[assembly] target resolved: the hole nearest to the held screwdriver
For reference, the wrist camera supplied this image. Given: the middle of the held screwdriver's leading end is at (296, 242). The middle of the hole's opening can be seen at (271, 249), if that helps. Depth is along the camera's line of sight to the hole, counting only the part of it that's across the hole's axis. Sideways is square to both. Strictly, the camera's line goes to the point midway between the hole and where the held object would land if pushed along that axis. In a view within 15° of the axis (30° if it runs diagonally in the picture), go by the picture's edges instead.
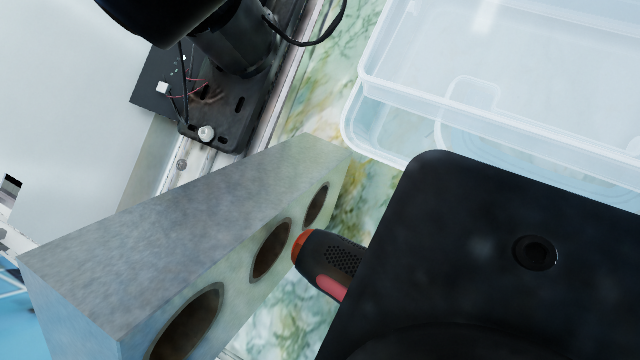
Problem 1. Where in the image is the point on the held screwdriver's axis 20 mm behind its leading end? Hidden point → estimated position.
(329, 261)
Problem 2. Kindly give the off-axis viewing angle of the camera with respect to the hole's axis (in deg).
72
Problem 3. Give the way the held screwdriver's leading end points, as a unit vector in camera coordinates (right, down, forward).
[-0.86, -0.42, 0.28]
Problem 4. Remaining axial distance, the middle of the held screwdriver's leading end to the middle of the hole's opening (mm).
5.4 mm
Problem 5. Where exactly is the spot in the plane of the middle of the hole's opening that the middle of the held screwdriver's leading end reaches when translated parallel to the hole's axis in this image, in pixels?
(287, 237)
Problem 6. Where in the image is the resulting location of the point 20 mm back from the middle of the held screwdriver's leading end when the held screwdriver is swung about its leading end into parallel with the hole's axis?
(329, 260)
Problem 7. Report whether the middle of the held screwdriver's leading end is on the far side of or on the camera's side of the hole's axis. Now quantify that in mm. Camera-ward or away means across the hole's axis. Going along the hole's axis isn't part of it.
13.6 mm to the far side
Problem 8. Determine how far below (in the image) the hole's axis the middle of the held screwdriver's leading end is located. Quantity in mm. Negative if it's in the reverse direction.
-8.9
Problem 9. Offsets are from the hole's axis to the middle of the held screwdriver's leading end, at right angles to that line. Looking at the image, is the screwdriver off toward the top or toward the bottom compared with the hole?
It's off toward the top of the image.
